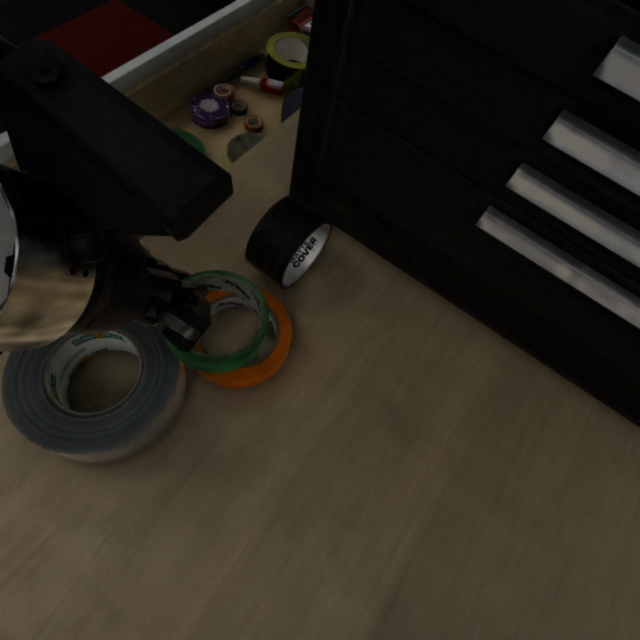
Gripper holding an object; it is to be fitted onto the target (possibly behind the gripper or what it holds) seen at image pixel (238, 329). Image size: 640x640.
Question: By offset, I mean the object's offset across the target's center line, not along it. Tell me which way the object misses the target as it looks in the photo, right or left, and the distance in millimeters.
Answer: Left, 20.0 millimeters
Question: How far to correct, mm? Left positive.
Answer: -20.0 mm
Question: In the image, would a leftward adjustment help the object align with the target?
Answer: No
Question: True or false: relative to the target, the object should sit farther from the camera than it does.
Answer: True
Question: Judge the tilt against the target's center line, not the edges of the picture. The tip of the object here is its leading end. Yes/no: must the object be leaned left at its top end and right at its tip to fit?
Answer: yes
